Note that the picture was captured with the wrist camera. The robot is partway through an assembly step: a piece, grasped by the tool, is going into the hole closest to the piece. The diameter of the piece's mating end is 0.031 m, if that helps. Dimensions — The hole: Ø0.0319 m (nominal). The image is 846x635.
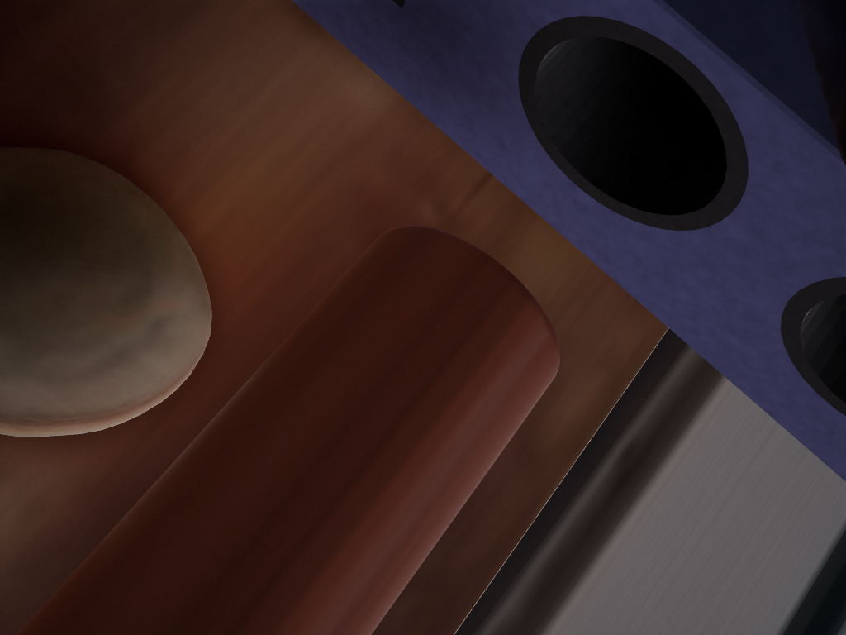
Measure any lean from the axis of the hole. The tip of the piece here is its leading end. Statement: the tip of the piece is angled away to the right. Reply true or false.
false

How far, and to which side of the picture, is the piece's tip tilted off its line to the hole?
2° to the left

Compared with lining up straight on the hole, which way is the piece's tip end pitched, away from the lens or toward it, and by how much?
Away from the lens, 5°

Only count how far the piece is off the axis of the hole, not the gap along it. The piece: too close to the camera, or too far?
Too far
